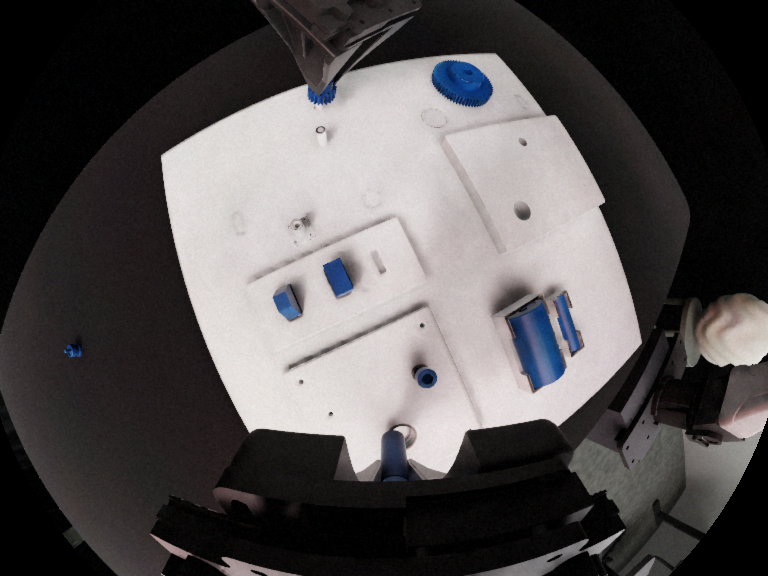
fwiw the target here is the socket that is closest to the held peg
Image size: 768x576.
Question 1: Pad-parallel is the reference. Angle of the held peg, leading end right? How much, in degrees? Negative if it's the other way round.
0
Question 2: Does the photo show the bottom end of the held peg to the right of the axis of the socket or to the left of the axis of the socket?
Left
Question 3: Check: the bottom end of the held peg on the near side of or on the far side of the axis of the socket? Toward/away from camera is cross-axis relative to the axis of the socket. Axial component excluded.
Near side
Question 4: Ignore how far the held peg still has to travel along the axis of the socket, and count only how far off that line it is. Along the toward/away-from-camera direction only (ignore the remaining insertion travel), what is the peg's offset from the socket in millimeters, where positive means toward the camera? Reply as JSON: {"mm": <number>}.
{"mm": 6.0}
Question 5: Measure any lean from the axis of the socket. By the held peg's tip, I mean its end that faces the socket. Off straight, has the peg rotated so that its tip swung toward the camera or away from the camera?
Toward the camera
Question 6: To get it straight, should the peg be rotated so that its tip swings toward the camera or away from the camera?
Away from the camera
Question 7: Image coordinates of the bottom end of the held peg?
(392, 439)
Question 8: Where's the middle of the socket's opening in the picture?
(401, 437)
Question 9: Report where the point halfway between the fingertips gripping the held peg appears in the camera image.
(393, 464)
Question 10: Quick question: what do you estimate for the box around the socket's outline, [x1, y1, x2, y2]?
[389, 426, 414, 448]
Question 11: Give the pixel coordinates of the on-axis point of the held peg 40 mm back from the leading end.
(394, 475)
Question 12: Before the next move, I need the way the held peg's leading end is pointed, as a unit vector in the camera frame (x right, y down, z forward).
[0.01, -0.01, 1.00]
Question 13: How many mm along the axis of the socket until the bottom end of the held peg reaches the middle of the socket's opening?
9.8 mm
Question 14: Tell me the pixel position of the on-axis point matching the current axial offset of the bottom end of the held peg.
(404, 443)
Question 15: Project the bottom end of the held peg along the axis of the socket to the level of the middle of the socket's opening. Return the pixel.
(390, 433)
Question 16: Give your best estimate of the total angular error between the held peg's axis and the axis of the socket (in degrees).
9°
